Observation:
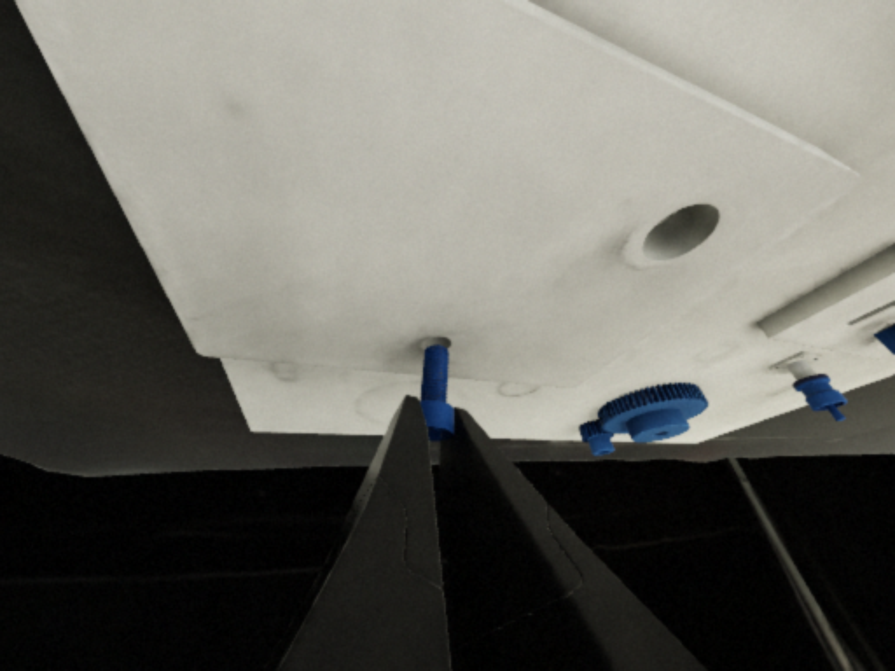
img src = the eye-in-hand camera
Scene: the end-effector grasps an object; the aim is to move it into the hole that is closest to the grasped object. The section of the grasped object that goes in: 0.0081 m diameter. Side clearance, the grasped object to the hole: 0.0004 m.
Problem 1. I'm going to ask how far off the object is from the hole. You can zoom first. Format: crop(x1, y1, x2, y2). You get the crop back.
crop(310, 270, 490, 450)
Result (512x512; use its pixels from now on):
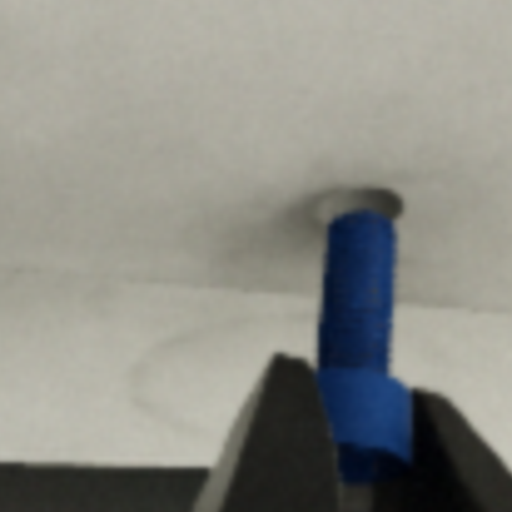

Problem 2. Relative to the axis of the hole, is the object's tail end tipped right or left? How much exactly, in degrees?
7° left

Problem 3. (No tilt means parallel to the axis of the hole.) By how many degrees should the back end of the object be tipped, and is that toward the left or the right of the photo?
7°, toward the right.

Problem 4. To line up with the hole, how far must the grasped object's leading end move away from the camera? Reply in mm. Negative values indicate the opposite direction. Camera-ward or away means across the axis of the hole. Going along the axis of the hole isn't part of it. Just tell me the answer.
1.8

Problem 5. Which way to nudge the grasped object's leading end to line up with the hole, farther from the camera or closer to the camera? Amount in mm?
1.8 mm farther

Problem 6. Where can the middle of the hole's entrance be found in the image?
(366, 209)

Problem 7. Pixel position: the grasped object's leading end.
(362, 230)

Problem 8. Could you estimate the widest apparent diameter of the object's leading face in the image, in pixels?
70

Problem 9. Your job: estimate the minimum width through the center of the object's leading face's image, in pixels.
38

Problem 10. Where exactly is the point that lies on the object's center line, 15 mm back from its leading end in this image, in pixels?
(354, 346)

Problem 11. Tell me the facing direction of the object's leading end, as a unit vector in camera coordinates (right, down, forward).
[0.04, -0.81, 0.59]

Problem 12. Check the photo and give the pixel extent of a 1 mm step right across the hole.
8.2

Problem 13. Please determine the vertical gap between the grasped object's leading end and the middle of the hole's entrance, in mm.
4.1

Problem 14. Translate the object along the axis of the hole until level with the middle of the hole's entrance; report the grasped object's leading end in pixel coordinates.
(360, 201)
